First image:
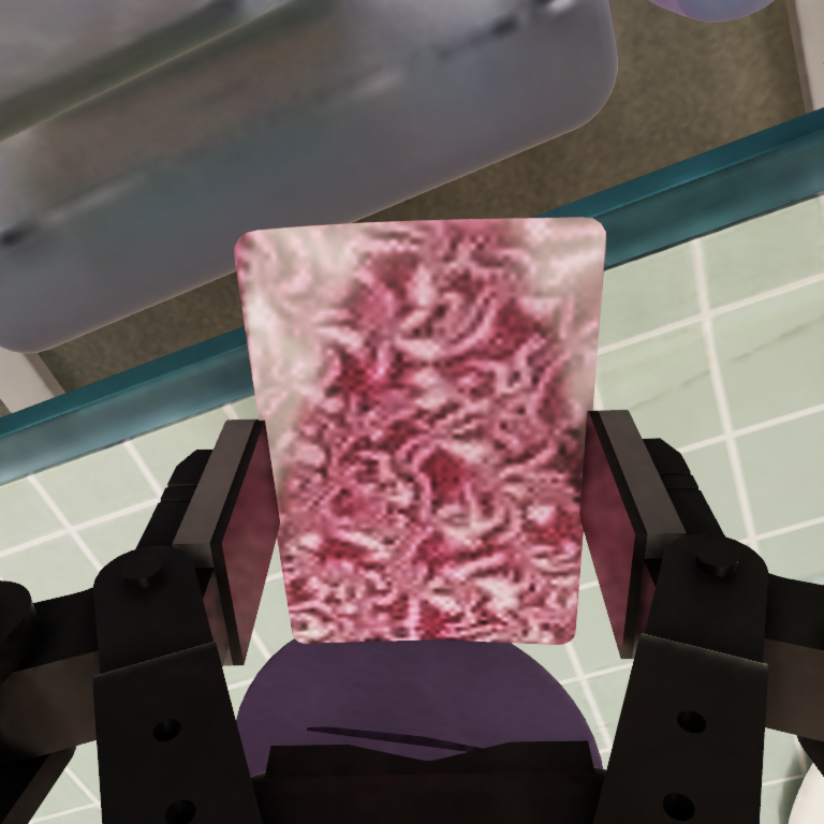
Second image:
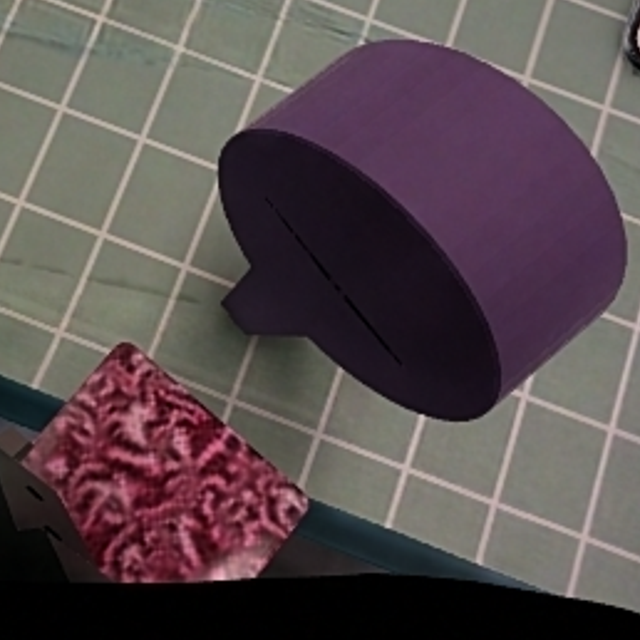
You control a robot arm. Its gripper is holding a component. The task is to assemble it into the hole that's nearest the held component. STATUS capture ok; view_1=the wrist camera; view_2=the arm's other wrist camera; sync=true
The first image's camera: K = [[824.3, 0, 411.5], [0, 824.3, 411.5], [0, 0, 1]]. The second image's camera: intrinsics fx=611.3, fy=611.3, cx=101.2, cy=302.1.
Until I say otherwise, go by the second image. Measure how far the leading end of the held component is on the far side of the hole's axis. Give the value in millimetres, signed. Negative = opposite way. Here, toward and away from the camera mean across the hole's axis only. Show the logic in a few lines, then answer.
The second image: leading end at (217, 417), hole at (332, 282)
The first image: leading end at (433, 642), hole at (422, 741)
Let g be the gap along the axis, d the offset away from the second image's camera, and s the offset downward in the second image
s ≈ 7.8 mm
In the second image it looks 38.0 mm out along the axis: 0.92 g + 0.4 d - 0.01 s = 38.0
In the first image it looks 18.3 mm out along the axis: 0.64 g + 0.73 d - 0.26 s = 18.3
Solving: g = 47.3 mm, d = -13.6 mm
Final answer: -13.6
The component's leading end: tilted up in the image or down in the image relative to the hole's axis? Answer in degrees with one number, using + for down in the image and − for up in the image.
-11
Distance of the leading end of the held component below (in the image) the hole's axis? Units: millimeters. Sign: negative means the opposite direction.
7.8
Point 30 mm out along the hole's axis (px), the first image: (444, 653)
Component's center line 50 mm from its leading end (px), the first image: (425, 426)
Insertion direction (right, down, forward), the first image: [-0.16, 0.86, 0.49]
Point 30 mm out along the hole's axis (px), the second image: (243, 353)
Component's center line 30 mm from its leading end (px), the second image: (131, 522)
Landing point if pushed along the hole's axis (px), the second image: (373, 290)
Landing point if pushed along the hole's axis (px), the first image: (397, 791)
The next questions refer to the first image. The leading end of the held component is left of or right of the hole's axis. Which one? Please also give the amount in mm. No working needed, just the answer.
Left, 2.9 mm
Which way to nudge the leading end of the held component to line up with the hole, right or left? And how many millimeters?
Right, 2.9 mm
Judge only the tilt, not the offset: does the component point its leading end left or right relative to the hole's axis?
Right
